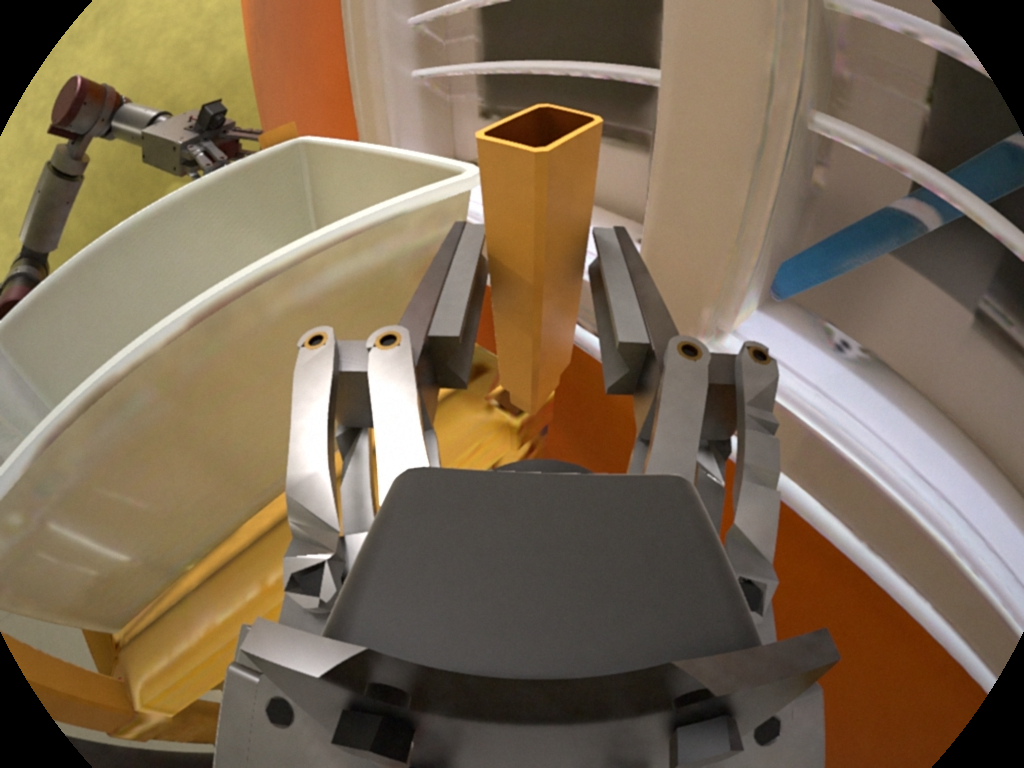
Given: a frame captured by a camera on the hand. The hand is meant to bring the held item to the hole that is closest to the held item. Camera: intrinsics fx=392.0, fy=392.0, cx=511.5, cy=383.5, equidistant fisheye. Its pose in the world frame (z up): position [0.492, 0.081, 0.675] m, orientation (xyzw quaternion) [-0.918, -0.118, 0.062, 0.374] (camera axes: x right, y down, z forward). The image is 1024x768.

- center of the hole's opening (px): (519,392)
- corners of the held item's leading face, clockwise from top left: (536,367), (560,381), (533,417), (508,401)
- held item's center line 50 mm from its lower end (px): (537,332)
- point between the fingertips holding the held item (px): (539,246)
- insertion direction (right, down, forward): [0.03, 0.70, 0.71]
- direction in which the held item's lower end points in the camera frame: [0.03, 0.52, 0.85]
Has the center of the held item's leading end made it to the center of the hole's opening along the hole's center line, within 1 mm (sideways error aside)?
no
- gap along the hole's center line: 9.2 mm
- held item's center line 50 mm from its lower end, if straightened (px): (536,314)
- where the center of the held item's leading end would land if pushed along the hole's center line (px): (534,402)
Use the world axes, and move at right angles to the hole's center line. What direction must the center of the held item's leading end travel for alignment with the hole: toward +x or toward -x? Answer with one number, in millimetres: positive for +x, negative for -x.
-10.2
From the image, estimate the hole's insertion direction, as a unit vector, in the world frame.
[0.00, 0.00, -1.00]
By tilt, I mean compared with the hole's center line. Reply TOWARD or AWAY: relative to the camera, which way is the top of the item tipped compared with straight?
TOWARD
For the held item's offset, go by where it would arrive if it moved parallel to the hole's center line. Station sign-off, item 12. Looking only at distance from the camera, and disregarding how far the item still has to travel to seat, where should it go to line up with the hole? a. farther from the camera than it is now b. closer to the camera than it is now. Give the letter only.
a
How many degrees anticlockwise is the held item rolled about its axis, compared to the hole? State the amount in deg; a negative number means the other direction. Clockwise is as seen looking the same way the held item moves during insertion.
+7
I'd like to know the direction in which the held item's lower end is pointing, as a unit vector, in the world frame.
[-0.06, 0.22, -0.97]
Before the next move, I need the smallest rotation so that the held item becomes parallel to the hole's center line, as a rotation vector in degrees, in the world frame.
[-13, -3, 0]
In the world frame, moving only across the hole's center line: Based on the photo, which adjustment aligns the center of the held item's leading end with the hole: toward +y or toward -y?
+y
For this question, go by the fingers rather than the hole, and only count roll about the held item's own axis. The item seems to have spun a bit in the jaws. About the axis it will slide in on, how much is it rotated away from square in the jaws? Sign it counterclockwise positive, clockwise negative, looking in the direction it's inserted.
-33°
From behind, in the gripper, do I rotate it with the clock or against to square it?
against
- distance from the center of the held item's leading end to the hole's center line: 11.6 mm
